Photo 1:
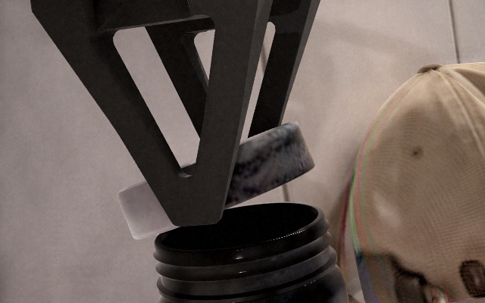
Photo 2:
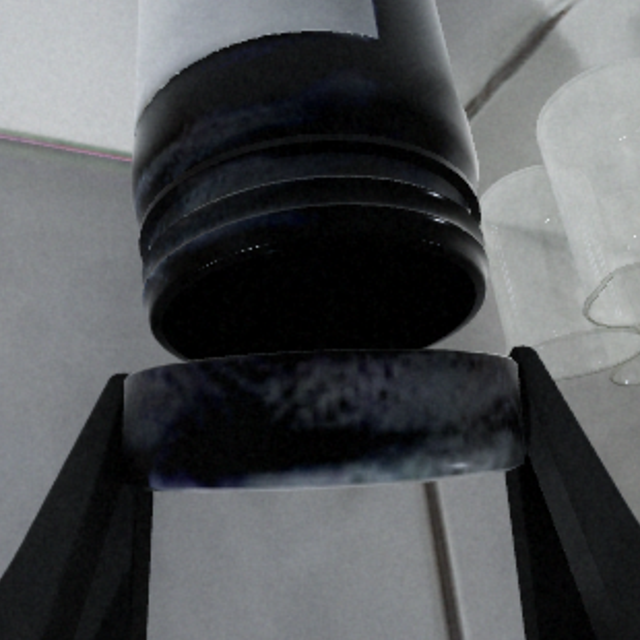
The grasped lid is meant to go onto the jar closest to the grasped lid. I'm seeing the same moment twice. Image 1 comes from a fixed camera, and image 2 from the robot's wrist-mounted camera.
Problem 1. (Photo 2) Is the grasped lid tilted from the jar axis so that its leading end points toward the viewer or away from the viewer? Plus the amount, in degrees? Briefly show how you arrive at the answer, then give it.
Leading end at [324, 373]
10 mm back along its center line: [326, 433]
If it were straight, that would be at [330, 430]
The difference has a component of 3.5 px away from the viewer
At about 1.48 px/mm, that's 3.5 / 1.48 = 2.4 mm
Its rear end leans asin(2.4 / 10) = 14° that way, so its leading end points toward the viewer
Answer: toward, 14°
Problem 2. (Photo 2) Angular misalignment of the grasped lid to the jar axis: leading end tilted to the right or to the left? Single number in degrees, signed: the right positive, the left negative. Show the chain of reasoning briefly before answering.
Leading end at [324, 373]
10 mm back along its center line: [326, 433]
If it were straight, that would be at [330, 430]
The difference has a component of 4.3 px to the left
At about 5.97 px/mm, that's 4.3 / 5.97 = 0.7 mm
Its rear end leans asin(0.7 / 10) = 4° that way, so its leading end points to the right
Answer: 4
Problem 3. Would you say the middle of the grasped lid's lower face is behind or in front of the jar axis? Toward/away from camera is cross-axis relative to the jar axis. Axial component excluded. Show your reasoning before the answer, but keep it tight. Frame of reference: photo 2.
Photo 2: leading end at [324, 373], jar at [322, 323]
Photo 1: leading end at [224, 202], jar at [238, 224]
Let g be the gap along the axis, d the offset away from photo 2's camera, and s the offset to the right in photo 2
s ≈ -0.7 mm
In photo 2 it looks 8.8 mm out along the axis: 0.92 g + 0.4 d = 8.8
In photo 1 it looks -3.3 mm across the axis (right is positive): -0.96 d - 0.29 s = -3.3
Solving: g = 8.0 mm, d = 3.6 mm
Answer: behind
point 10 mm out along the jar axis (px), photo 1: [233, 195]
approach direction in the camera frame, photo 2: [-0.13, -0.89, 0.43]
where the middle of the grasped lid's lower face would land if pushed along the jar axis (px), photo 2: [319, 331]
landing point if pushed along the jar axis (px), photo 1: [228, 225]
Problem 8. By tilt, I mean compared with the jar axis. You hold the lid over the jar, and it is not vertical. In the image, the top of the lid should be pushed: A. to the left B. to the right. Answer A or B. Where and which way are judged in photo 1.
B
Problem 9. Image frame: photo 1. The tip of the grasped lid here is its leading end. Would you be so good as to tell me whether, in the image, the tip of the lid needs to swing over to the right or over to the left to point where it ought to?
It needs to swing 12° over to the left.
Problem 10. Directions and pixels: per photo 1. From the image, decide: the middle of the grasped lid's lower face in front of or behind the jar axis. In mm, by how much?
behind, 1.8 mm
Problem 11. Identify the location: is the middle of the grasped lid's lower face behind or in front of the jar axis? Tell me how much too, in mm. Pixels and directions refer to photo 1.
behind, 1.8 mm
